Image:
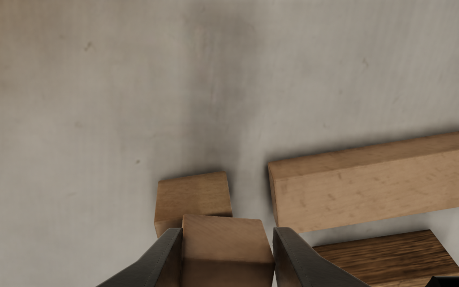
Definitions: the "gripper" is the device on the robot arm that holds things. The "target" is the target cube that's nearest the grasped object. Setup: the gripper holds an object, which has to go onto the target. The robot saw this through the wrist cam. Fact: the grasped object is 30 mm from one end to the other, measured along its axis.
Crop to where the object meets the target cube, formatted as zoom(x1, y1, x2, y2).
zoom(70, 37, 320, 287)
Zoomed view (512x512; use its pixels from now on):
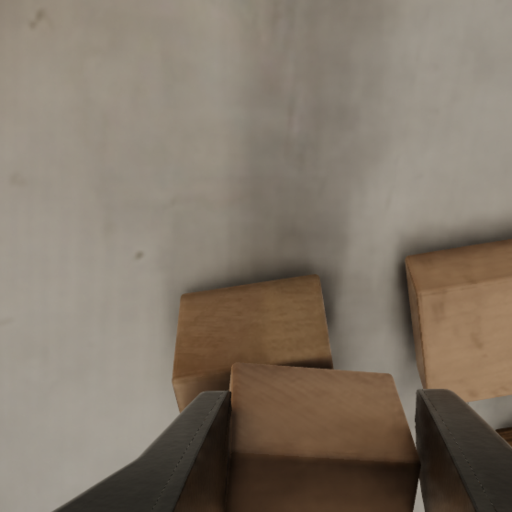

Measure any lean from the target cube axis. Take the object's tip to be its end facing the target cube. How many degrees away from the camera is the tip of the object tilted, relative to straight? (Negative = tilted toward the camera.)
10°

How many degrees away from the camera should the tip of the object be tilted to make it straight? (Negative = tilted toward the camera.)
-10°

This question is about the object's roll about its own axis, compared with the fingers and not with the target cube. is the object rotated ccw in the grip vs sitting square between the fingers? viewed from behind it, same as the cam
no

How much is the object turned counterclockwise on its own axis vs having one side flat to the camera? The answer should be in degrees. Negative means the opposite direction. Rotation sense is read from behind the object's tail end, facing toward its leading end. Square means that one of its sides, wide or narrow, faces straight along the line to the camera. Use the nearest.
-12

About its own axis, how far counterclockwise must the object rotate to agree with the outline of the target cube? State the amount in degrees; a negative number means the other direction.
15

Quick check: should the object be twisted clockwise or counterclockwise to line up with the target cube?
counterclockwise

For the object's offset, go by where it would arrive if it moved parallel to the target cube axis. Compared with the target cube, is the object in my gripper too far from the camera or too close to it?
It's too close to the camera.

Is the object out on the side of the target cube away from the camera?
No
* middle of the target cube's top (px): (263,430)
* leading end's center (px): (303,437)
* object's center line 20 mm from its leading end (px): (311,501)
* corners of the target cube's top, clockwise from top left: (169,380), (332,355), (350,476), (199,500)
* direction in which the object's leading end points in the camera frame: [-0.09, -0.31, 0.95]
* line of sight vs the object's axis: 32 deg
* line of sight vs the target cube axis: 41 deg
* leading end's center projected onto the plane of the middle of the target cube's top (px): (302,424)
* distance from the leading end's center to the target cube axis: 8 mm
